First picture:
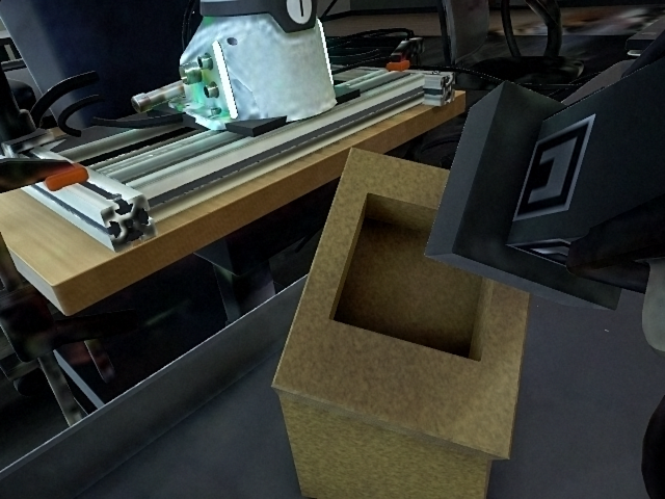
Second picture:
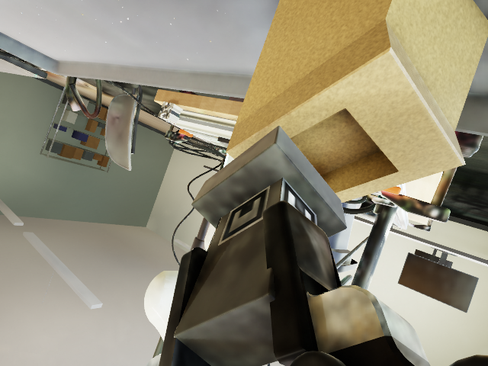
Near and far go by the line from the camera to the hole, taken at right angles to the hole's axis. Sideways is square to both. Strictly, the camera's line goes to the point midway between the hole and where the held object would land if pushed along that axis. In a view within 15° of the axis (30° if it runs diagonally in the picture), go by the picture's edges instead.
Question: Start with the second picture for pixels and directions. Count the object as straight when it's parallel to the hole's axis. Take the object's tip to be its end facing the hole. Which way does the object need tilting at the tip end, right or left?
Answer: Right

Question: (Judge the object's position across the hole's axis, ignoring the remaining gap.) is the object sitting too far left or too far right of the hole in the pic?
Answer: too far left

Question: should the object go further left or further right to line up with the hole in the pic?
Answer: further right

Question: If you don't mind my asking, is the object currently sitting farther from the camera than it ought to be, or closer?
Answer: closer

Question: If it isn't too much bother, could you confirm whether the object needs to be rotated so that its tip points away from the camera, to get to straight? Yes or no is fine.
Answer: No

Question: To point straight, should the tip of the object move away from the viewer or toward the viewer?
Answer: toward
